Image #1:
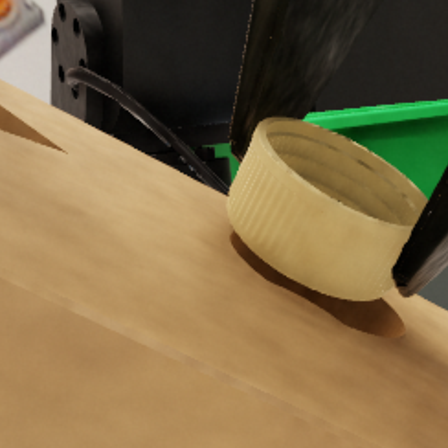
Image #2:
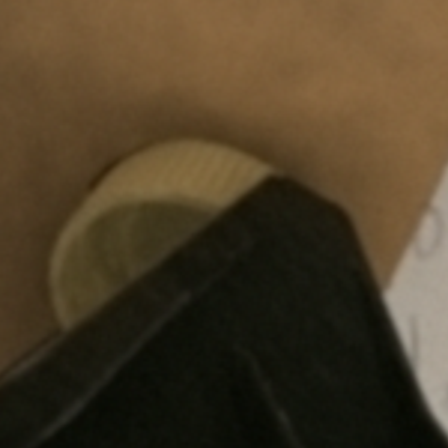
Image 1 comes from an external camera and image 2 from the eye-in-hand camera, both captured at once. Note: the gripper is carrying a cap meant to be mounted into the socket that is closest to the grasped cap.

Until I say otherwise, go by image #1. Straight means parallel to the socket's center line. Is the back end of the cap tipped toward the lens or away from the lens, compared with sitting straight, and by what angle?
Toward the lens, 10.0°

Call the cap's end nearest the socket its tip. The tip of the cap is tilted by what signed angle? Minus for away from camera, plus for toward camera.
-10.0°

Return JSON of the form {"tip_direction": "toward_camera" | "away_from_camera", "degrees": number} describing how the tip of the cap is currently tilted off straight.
{"tip_direction": "away_from_camera", "degrees": 10.0}

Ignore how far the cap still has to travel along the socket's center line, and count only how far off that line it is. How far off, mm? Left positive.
4.2 mm

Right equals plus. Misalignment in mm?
-4.2 mm
